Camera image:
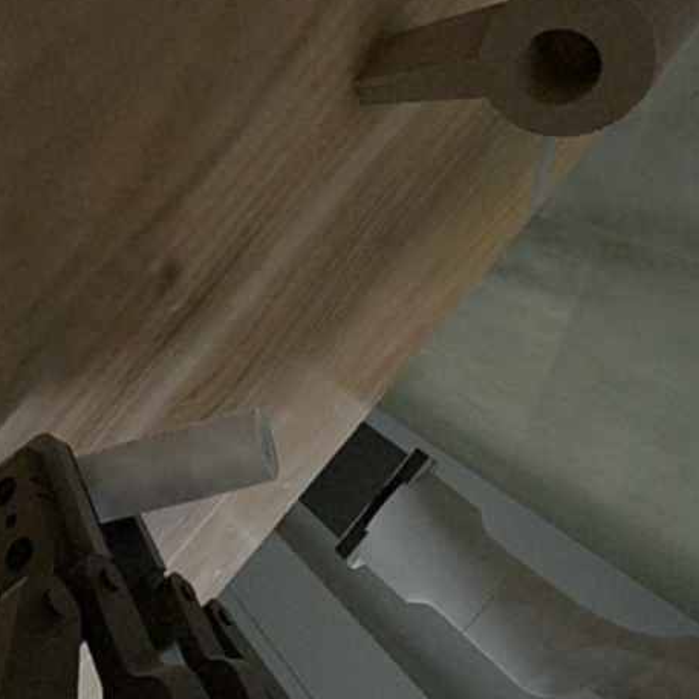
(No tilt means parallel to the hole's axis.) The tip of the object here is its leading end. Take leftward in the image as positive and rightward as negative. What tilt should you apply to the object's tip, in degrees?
33.9°
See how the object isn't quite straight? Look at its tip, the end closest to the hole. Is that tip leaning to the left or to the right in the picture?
Right
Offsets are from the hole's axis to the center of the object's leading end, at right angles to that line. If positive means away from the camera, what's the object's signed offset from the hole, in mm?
-0.9 mm
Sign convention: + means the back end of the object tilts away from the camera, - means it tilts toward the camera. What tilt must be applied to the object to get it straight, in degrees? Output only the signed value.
-10.8
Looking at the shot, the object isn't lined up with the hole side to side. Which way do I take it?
Left
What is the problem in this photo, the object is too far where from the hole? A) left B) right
B
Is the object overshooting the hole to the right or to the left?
right
